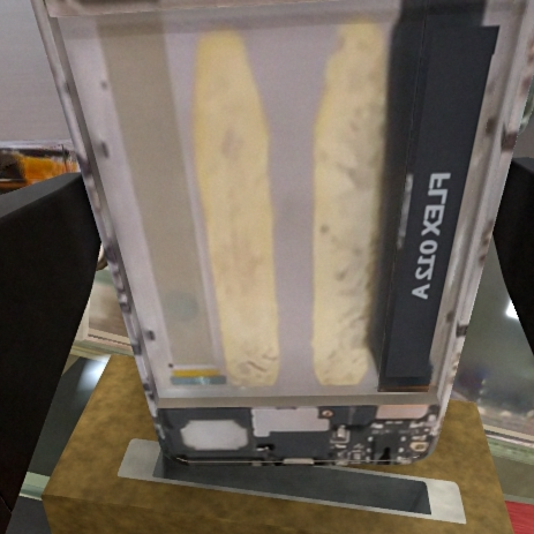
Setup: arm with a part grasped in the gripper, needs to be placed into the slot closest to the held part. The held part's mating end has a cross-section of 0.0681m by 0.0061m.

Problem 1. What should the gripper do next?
Tilt the part's tail end 8.0° to the right and 3.6° further from the camera, pivoting on its leading end. Twist it 3.6° clockwise, as seen from its tail end. Shift the part 2 mm nearer to the camera. Then slide it straight in.
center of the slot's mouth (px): [292, 479]
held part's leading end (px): [296, 457]
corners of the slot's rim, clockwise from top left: [161, 445], [426, 481], [431, 515], [151, 476]
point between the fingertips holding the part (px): [284, 198]
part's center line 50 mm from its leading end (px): [291, 299]
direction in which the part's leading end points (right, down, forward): [0.06, 0.73, 0.68]
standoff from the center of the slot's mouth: 7 mm
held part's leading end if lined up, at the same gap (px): [295, 462]
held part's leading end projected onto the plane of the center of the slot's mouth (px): [292, 473]
